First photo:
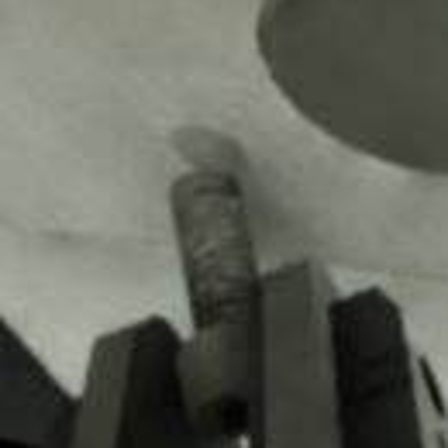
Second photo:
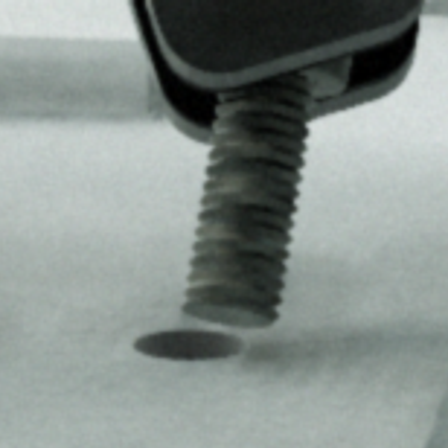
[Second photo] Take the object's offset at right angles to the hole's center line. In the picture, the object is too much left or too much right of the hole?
Too much right
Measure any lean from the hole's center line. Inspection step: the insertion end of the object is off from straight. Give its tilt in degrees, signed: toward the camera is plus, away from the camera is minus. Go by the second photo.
27°
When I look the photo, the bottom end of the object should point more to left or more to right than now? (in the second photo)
right
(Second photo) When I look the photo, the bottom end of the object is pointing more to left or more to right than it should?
left
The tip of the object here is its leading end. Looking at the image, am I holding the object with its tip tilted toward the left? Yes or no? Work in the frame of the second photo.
Yes
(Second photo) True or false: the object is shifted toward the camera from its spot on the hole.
True
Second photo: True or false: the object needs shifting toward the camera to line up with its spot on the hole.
False
